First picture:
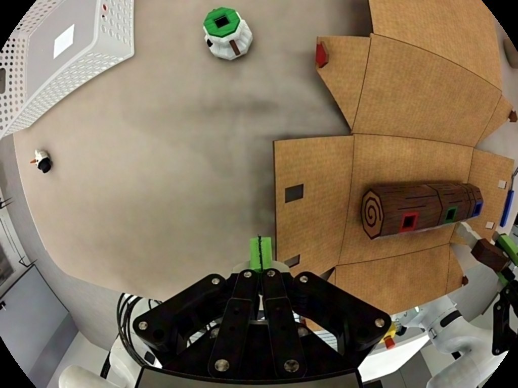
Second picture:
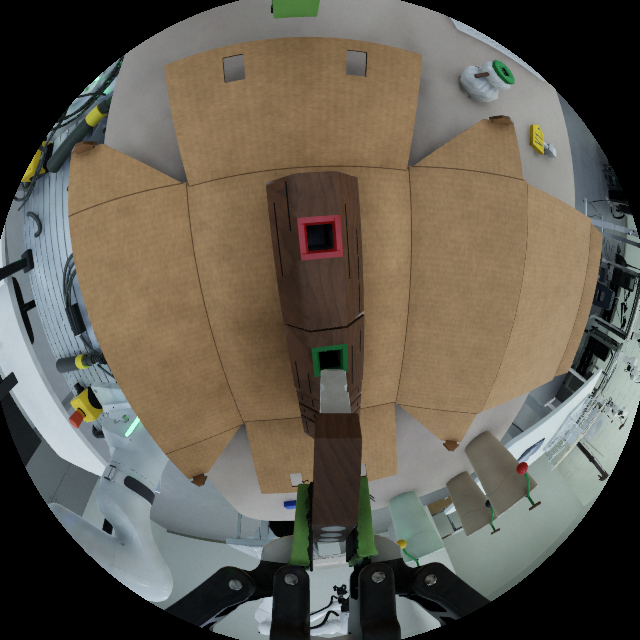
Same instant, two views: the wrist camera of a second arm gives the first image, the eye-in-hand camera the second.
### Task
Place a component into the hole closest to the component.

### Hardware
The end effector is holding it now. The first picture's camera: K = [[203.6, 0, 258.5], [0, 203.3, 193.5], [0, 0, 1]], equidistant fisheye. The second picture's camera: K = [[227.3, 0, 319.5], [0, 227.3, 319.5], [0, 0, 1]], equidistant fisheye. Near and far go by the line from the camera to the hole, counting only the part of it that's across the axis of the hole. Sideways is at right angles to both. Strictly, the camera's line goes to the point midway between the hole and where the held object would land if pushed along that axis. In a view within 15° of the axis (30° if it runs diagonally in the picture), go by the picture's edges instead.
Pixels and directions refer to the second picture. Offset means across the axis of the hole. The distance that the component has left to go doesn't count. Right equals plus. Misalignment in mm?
-1.3 mm

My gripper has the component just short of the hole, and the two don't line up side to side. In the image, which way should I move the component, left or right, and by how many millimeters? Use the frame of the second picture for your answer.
Right, 1.3 mm

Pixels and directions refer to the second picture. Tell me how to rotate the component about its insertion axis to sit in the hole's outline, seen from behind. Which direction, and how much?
Counterclockwise, 6 degrees

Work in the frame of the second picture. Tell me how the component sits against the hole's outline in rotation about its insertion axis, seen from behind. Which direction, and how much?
Clockwise, 6 degrees

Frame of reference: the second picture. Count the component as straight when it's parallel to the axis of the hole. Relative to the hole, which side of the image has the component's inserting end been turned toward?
Right

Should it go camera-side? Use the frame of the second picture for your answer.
No.

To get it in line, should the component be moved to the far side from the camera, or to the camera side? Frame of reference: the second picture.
To the far side from the camera, 4.5 mm.
